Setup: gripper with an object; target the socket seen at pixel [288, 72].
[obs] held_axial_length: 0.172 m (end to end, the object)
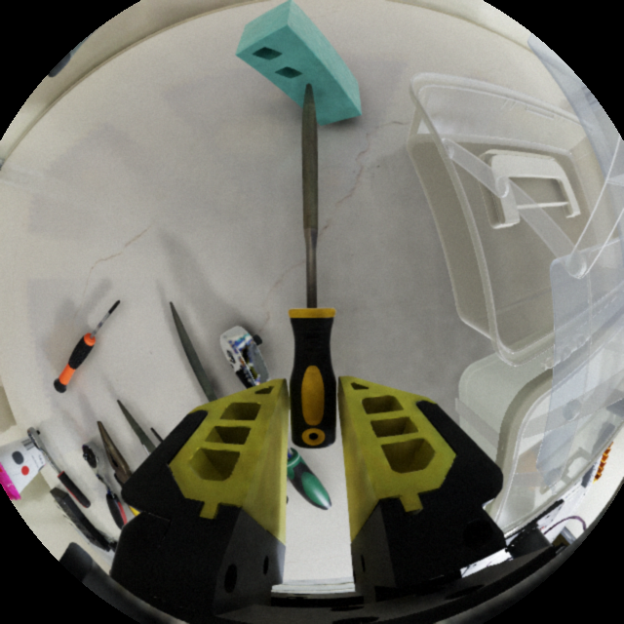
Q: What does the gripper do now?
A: Tilt the object's back end 4.4° away from the camera, pivoting on its leading end. Shift the object 10.3 mm left and 6.2 mm towards the camera. Then push it straight in.

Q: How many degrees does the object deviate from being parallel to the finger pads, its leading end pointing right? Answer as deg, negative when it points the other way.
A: 1.7

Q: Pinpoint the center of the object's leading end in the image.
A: (308, 84)

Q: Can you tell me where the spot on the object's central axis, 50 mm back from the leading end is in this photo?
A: (309, 153)

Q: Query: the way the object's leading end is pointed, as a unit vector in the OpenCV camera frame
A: [-0.01, -1.00, -0.03]

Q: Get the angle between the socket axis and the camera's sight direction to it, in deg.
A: 40.3°

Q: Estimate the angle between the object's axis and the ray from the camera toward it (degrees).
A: 38.5°

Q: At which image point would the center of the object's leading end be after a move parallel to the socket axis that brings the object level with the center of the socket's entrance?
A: (308, 81)

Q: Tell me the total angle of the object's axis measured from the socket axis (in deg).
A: 4.5°
